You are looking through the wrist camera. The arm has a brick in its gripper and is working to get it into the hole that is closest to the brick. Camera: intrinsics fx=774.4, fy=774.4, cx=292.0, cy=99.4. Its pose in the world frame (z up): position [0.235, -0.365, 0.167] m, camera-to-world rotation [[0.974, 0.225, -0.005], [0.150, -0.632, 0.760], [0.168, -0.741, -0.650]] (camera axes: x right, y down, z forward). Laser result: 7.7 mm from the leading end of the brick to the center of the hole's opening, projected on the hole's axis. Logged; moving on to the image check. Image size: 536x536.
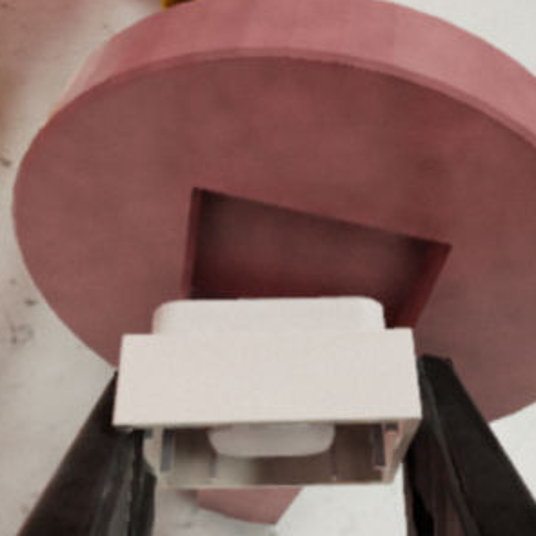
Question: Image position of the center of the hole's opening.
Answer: x=300, y=293
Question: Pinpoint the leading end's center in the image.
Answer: x=271, y=340
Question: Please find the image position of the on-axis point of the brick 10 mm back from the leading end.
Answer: x=271, y=421
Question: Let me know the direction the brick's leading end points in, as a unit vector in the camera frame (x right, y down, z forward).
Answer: [-0.02, -0.79, 0.61]
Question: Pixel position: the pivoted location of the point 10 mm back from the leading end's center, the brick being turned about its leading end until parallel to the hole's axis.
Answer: x=256, y=412
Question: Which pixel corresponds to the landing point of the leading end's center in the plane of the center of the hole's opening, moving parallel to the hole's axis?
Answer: x=280, y=291
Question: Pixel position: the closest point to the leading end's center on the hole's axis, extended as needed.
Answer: x=292, y=342
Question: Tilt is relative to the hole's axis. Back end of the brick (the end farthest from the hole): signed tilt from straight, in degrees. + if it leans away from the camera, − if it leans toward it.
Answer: 11.8°
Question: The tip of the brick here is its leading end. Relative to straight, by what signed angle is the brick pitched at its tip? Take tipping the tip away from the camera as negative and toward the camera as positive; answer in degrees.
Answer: +11.8°
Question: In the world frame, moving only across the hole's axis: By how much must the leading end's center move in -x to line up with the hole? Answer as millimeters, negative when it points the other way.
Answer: -2.7
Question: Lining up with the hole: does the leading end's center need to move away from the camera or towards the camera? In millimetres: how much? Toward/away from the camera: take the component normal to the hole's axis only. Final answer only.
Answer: towards, 0.3 mm
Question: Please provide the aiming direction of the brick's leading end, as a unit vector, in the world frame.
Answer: [-0.20, 0.96, 0.19]
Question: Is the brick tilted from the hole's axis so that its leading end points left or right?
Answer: left
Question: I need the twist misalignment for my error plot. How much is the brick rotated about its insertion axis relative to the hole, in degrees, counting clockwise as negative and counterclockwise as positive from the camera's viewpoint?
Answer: 8.6°
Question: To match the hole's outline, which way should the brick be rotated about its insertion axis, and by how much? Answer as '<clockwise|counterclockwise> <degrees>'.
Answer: clockwise 8.6
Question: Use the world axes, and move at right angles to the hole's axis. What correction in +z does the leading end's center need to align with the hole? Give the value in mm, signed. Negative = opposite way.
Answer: 0.5
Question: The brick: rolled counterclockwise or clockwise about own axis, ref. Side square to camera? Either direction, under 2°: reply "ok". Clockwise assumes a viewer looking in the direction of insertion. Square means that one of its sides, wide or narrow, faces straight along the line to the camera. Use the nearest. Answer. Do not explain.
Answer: ok
